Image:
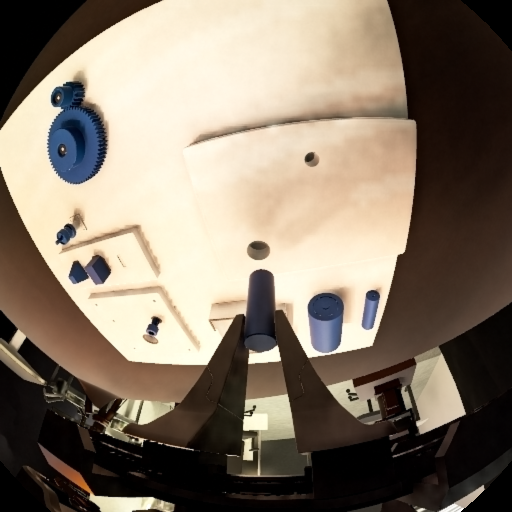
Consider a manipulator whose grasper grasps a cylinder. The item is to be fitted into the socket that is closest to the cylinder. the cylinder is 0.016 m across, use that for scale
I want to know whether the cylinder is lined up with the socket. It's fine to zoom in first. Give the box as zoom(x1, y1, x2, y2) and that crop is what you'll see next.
zoom(180, 220, 350, 390)
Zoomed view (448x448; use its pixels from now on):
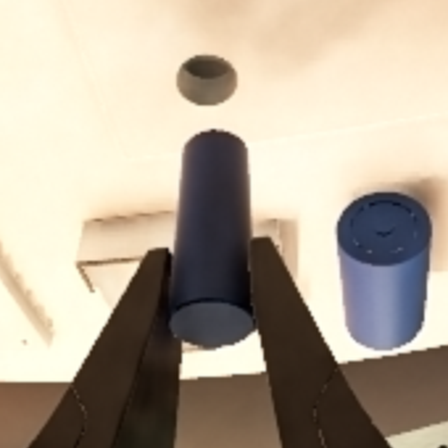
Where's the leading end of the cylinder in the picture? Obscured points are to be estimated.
[215, 154]
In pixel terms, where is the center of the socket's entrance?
[206, 81]
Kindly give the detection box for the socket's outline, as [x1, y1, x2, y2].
[175, 54, 237, 106]
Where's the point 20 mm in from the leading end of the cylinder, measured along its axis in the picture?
[214, 213]
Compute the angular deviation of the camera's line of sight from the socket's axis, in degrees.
34
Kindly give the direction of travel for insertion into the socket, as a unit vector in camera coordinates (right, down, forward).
[0.02, -0.58, 0.81]
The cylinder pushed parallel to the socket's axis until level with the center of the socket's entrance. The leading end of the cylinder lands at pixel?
[215, 91]
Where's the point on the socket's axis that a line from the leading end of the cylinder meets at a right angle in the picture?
[205, 143]
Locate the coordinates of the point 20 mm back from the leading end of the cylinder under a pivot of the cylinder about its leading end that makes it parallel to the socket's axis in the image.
[214, 216]
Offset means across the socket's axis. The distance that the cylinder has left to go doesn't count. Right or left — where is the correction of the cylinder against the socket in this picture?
Left
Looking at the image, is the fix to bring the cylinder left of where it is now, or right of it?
The fix is to bring it left.
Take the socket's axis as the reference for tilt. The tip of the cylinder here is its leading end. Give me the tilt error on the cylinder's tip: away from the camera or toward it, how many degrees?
Away from the camera, 2°
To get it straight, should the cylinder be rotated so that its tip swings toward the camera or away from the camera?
Toward the camera
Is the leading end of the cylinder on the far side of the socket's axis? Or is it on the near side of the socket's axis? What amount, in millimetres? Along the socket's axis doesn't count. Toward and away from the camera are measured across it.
3.5 mm to the far side
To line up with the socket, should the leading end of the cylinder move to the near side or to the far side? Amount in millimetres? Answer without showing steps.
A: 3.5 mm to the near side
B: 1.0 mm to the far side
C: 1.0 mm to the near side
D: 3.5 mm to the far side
A
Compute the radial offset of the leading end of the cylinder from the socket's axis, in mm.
4.3
